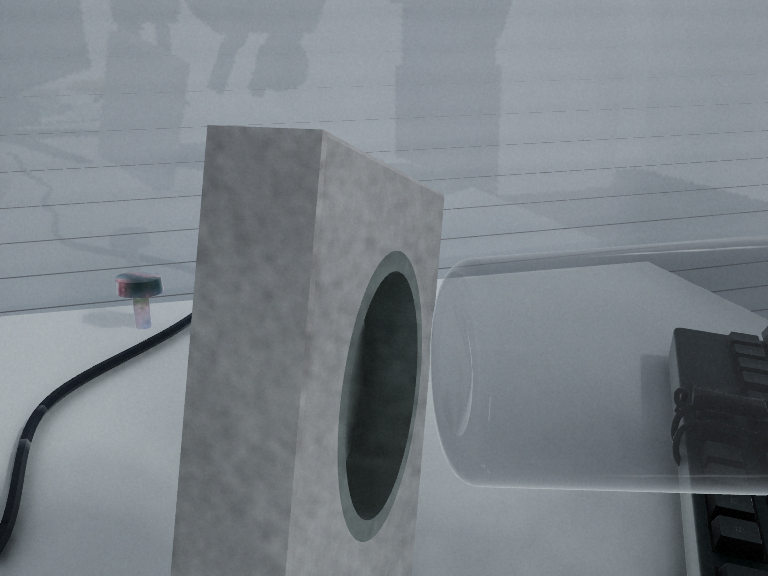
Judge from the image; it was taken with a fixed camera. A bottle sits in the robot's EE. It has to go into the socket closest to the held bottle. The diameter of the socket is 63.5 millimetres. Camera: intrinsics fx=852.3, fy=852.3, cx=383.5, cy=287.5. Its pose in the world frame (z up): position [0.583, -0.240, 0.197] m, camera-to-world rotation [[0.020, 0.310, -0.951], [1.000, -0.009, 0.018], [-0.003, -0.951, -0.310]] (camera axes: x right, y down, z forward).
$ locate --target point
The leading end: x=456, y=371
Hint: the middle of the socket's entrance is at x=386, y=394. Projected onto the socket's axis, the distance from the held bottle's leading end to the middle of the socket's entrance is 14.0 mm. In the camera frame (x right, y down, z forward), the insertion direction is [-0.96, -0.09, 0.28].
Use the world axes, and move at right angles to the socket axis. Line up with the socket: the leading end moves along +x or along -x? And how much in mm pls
+x, 20.3 mm
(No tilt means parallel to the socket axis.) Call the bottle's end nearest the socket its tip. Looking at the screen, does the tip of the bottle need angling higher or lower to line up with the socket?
Higher
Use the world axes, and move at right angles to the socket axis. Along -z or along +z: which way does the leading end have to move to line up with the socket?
+z
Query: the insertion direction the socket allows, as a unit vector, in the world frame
[-0.31, -0.95, 0.00]
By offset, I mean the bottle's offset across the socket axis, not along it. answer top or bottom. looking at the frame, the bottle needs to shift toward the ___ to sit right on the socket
bottom
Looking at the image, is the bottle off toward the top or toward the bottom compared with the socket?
It's off toward the top of the image.
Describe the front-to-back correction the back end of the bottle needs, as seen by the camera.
Leaning away from the camera
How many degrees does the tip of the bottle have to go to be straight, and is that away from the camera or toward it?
5°, toward the camera
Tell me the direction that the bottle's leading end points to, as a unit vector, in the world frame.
[-0.32, -0.94, -0.15]
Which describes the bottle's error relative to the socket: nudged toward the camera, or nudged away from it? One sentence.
It's nudged away from the camera.
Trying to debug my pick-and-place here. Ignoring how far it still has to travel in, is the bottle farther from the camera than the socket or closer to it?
Farther
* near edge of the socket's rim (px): x=348, y=392
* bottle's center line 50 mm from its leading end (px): x=645, y=366
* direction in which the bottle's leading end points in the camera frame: [-0.94, 0.06, 0.33]
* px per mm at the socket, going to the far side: 1.0
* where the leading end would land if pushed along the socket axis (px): x=408, y=365
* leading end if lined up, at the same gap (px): x=439, y=400
